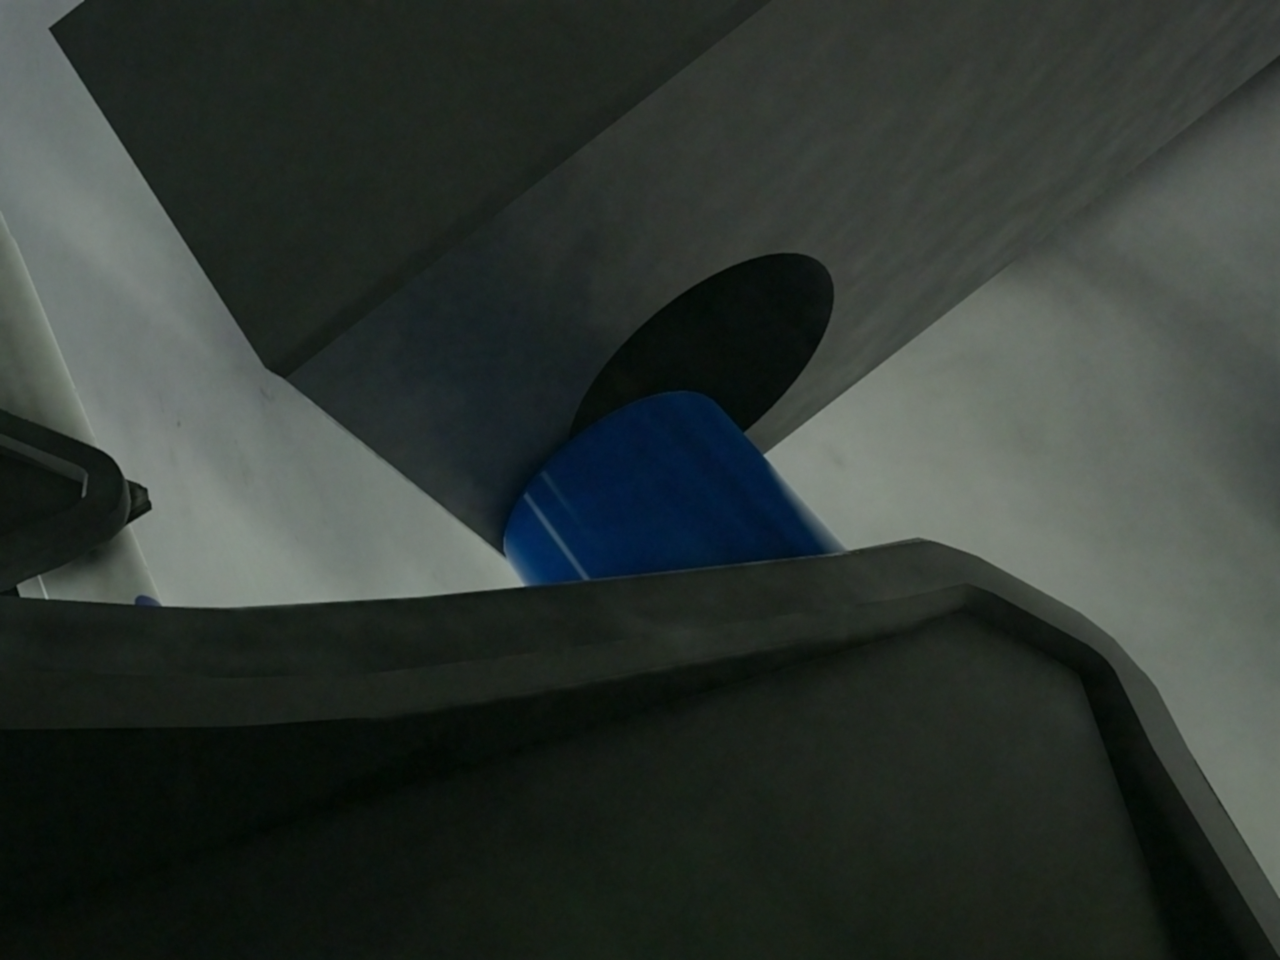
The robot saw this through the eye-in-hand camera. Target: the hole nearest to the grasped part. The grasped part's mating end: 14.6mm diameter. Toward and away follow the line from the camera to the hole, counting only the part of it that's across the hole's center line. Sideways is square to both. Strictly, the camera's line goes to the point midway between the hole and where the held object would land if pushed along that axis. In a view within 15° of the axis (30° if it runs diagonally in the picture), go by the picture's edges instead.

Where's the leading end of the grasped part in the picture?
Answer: (613, 483)

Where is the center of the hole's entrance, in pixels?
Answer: (704, 379)

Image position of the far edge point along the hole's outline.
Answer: (740, 435)

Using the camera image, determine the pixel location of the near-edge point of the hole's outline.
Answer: (659, 309)

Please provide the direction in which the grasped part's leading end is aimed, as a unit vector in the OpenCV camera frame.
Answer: [-0.55, -0.71, 0.44]

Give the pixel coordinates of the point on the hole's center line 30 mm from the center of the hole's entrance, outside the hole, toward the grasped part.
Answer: (1109, 861)

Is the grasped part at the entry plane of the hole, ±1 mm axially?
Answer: yes

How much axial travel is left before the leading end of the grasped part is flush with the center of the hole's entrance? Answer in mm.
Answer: 0.1 mm

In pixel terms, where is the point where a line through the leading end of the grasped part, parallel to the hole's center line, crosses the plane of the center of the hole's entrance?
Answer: (611, 481)

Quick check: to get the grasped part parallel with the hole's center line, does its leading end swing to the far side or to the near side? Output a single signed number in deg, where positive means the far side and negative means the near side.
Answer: -1

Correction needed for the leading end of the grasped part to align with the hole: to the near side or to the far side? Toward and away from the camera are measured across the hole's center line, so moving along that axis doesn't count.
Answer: near side
